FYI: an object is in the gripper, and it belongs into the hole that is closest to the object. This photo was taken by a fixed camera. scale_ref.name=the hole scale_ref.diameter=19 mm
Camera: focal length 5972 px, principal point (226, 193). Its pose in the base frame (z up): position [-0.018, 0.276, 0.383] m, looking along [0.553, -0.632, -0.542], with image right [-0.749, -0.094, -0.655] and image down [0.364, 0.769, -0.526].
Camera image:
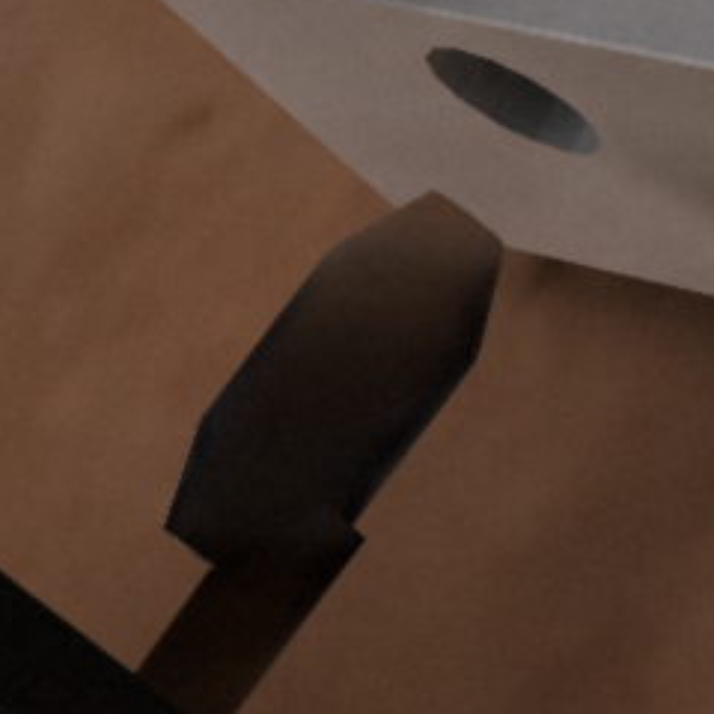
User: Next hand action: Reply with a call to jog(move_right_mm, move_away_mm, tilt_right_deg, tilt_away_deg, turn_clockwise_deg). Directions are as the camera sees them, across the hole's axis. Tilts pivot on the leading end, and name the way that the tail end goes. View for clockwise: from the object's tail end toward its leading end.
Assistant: jog(-1.5, -0.5, 7, -8, 0)
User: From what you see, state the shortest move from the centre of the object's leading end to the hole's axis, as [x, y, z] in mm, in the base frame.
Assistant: [0.4, -0.3, 1.5]
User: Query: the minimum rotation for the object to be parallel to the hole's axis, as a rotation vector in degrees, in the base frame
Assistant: [-1, 1, 11]
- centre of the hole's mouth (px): (513, 101)
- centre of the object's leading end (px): (467, 217)
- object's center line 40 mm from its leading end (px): (218, 555)
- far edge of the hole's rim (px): (500, 125)
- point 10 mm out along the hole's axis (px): (464, 189)
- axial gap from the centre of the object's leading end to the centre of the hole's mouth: 12.1 mm
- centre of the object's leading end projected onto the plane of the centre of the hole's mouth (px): (526, 110)
